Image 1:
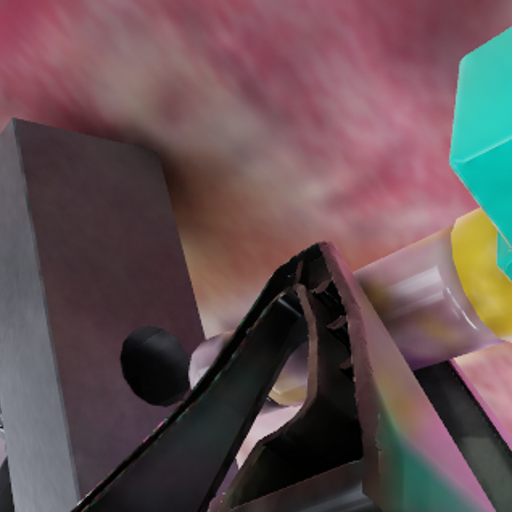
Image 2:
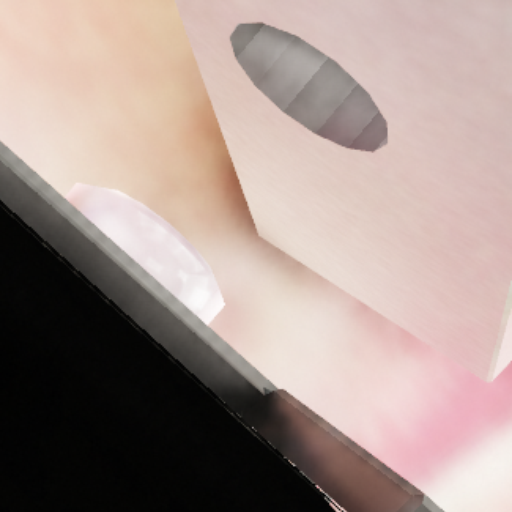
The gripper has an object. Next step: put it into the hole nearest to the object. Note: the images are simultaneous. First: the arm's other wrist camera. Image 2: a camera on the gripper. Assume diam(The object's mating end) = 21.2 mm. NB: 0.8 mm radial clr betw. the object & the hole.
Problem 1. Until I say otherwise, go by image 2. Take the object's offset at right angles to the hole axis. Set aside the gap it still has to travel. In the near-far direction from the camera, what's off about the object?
It's too near the camera.
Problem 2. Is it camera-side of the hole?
Yes.
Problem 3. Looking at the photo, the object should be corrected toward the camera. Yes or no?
No
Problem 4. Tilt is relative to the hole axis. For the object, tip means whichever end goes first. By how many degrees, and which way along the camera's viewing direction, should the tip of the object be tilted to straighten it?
4° toward the camera
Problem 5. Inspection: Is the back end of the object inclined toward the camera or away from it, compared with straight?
The back end is inclined 4° toward the camera.
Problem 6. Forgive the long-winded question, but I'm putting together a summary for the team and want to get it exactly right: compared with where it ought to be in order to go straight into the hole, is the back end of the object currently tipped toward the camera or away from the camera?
Toward
